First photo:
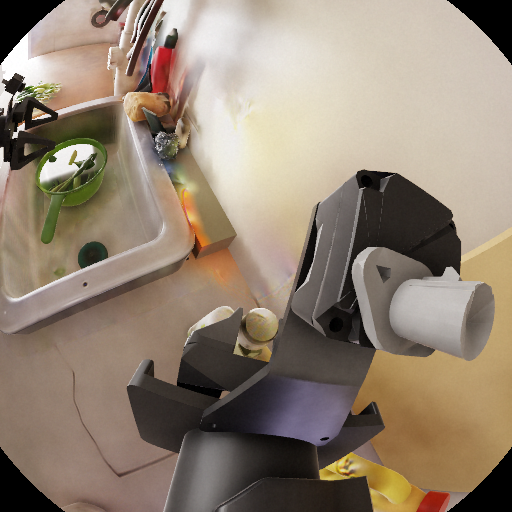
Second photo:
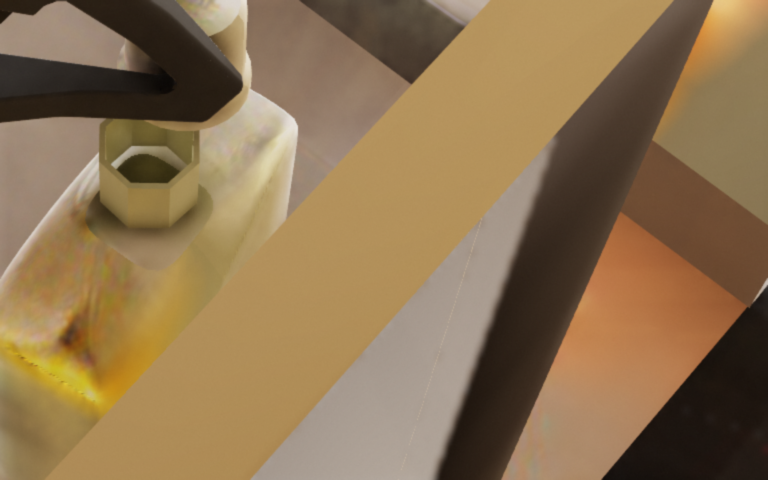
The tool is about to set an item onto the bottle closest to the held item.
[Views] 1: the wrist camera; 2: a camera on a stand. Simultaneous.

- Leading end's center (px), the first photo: [253, 331]
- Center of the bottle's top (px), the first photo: [251, 344]
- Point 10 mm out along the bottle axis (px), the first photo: [256, 344]
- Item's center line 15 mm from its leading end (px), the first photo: [258, 328]
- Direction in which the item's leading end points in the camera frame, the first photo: [-0.23, 0.50, 0.83]
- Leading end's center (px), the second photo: [183, 79]
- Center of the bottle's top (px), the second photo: [149, 143]
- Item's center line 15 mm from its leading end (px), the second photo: [186, 34]
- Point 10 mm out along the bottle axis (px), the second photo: [149, 123]
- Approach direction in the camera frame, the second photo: [-0.10, 0.41, 0.91]
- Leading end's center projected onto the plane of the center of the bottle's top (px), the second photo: [182, 113]
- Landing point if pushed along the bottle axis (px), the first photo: [245, 334]
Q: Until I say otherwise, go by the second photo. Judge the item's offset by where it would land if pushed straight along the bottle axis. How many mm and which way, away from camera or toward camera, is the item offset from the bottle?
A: 8.0 mm away from the camera.
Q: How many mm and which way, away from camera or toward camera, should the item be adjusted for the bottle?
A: 8.0 mm toward the camera.
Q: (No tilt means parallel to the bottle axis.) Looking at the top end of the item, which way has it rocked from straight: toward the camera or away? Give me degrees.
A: Away from the camera, 12°
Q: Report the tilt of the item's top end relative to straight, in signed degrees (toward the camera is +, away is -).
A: -12°
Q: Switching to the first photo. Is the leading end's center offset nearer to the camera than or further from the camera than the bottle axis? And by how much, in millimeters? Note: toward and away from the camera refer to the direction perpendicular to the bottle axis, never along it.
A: 3.2 mm nearer
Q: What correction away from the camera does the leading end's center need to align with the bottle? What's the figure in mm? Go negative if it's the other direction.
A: 3.2
